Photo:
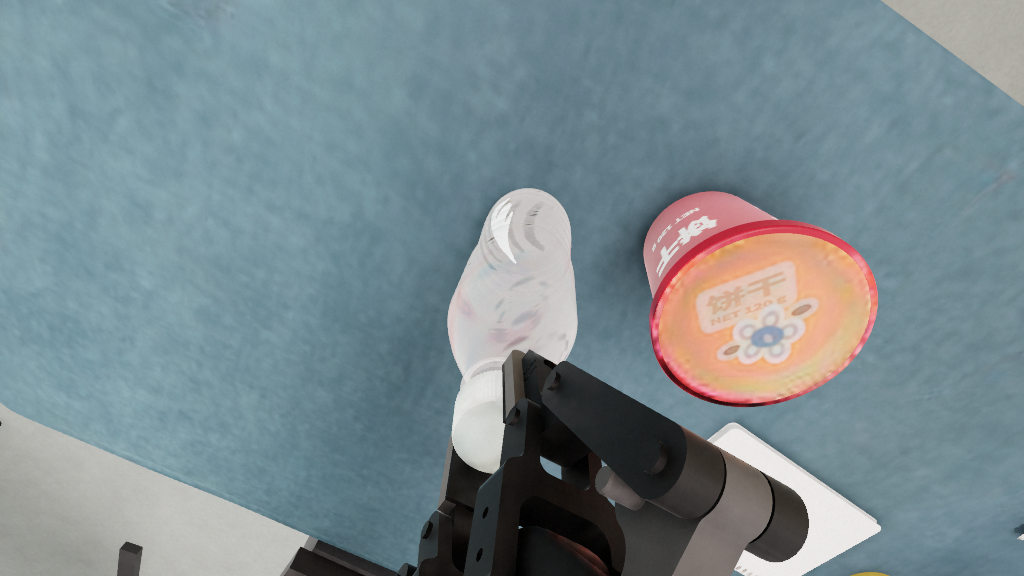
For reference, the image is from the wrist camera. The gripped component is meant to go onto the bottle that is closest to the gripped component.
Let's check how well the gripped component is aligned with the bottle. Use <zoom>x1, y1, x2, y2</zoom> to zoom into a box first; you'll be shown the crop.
<zoom>400, 320, 560, 480</zoom>
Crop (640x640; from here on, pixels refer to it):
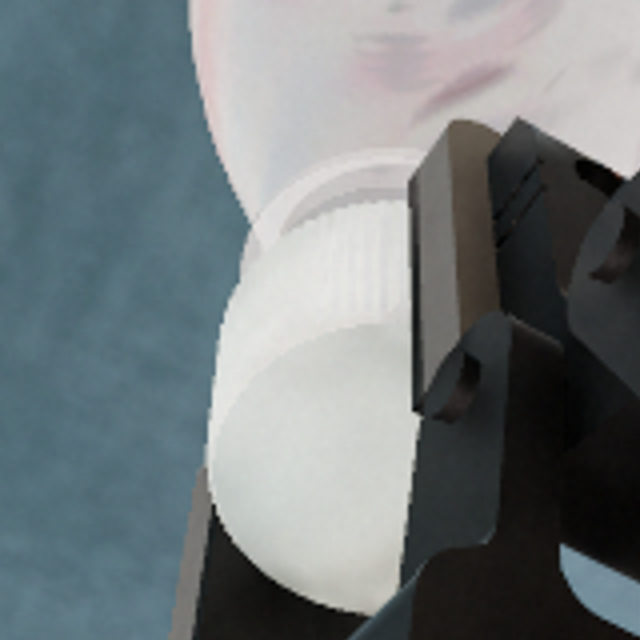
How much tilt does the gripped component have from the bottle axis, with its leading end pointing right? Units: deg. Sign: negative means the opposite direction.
-5.7
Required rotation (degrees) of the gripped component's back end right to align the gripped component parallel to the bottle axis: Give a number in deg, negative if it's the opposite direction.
-5.7
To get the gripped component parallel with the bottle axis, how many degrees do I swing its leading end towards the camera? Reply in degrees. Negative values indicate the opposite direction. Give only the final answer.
6.4
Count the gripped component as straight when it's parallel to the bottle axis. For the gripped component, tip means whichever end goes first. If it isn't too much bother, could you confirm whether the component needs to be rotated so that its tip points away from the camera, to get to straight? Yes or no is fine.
No
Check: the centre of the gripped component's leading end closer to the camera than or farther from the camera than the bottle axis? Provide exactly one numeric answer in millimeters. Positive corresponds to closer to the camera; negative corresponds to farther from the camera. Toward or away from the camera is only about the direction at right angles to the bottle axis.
0.5
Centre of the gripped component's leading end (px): (395, 349)
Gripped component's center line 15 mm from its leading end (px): (395, 455)
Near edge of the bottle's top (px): (423, 162)
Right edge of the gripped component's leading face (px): (567, 367)
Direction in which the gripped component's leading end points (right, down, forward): [-0.03, -0.37, 0.93]
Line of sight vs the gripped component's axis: 36.2 deg
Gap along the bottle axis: 8.3 mm
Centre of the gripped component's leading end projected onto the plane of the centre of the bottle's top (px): (405, 290)
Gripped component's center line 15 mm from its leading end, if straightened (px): (375, 467)
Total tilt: 8.6 deg
